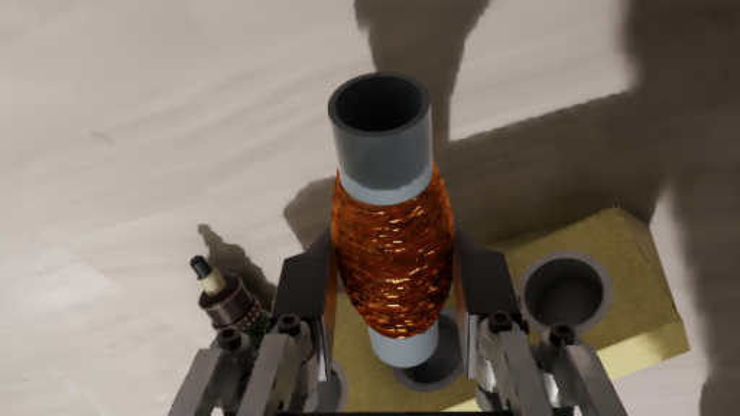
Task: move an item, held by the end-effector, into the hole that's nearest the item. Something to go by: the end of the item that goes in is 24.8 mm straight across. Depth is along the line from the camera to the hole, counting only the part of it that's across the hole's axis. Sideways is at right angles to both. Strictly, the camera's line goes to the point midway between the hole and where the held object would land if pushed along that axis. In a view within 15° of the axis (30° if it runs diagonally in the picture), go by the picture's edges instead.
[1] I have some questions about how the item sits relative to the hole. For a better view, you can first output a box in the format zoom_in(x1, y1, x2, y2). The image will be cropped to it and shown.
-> zoom_in(150, 6, 560, 416)
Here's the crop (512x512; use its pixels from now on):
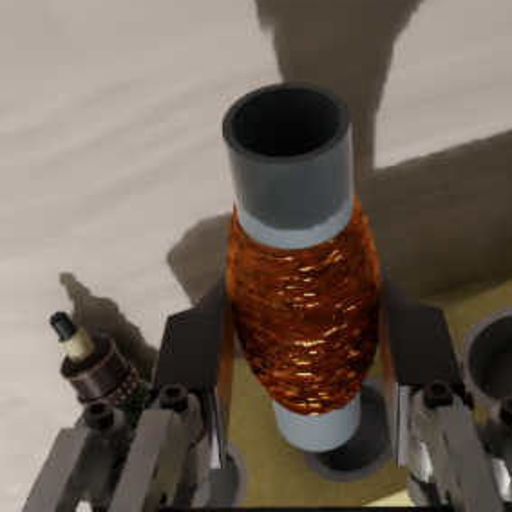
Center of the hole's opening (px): (349,426)
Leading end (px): (318,413)
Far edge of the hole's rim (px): (321,400)
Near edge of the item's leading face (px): (345,442)
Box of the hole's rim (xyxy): [308, 383, 393, 471]
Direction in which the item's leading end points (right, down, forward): [0.09, 0.67, 0.74]
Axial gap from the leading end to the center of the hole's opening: 7.2 mm
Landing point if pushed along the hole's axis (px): (328,422)
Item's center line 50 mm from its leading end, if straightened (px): (233,335)
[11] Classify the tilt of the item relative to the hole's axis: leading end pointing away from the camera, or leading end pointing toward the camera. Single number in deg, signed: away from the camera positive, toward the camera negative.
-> 10
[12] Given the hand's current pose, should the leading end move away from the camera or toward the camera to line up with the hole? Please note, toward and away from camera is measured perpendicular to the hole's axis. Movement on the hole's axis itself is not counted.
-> Toward
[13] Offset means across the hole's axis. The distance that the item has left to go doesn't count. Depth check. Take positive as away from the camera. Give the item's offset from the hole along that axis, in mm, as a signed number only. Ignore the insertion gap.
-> +6.5
